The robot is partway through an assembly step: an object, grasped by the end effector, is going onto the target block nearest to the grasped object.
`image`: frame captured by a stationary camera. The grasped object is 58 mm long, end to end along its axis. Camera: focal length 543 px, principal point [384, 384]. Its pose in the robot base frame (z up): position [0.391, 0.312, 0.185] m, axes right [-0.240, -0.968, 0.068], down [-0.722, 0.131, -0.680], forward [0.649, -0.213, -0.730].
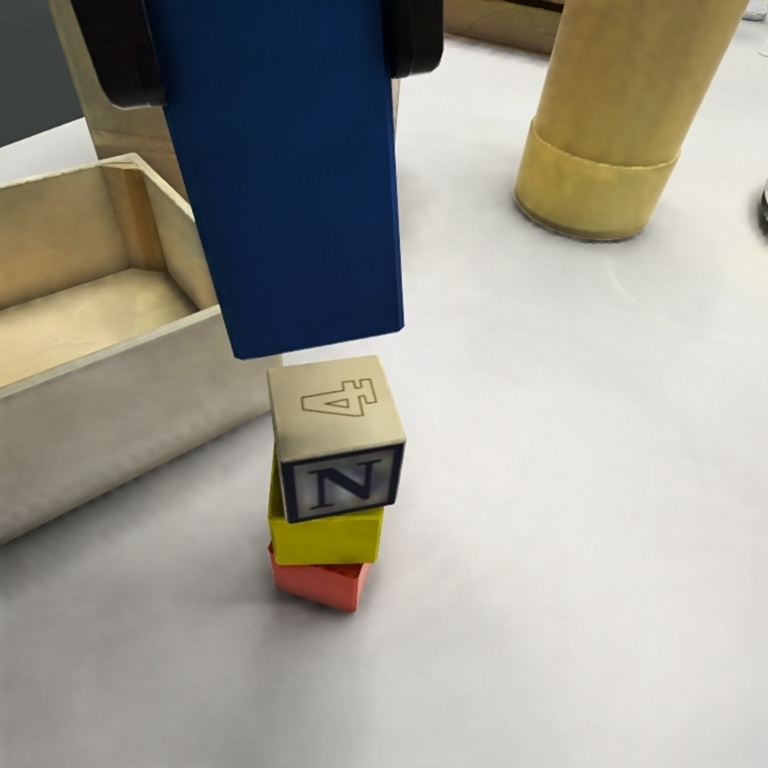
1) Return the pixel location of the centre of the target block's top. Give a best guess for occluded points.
[333, 401]

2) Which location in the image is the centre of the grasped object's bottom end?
[313, 308]

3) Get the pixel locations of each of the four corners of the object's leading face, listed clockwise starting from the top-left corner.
[234, 287], [372, 264], [408, 333], [235, 364]

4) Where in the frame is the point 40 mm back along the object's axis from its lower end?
[272, 65]

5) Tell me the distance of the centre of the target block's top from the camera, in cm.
13.1 cm

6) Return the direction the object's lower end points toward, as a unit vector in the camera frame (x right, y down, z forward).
[0.07, 0.79, 0.61]

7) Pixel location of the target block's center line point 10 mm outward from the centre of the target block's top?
[333, 372]

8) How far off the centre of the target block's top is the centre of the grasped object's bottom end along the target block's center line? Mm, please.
33 mm

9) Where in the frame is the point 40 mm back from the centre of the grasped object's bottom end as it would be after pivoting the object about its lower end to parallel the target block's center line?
[305, 77]

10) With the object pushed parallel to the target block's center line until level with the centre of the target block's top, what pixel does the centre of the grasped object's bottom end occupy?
[317, 417]

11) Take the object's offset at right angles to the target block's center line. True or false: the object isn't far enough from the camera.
True

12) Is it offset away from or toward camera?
Toward

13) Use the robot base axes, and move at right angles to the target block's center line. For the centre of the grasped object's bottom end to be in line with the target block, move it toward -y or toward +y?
-y

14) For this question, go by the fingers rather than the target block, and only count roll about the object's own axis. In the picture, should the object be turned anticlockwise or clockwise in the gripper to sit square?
anticlockwise

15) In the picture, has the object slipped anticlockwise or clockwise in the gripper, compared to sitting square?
clockwise

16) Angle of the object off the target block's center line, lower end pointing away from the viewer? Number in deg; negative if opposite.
-10.3

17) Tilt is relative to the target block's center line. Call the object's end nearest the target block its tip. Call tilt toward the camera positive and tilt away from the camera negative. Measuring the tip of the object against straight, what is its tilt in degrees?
+10.3°

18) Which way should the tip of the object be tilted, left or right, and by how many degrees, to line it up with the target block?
Left, 6.9 degrees

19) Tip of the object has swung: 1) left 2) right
2

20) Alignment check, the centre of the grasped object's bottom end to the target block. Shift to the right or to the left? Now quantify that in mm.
right, 4 mm

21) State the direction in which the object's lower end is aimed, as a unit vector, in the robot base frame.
[-0.19, -0.09, -0.98]

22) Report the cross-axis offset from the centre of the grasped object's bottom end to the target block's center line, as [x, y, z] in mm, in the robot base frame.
[4.1, -4.6, 0.0]

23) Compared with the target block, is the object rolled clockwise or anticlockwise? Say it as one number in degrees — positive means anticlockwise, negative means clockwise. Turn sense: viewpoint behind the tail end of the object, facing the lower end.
-0.9
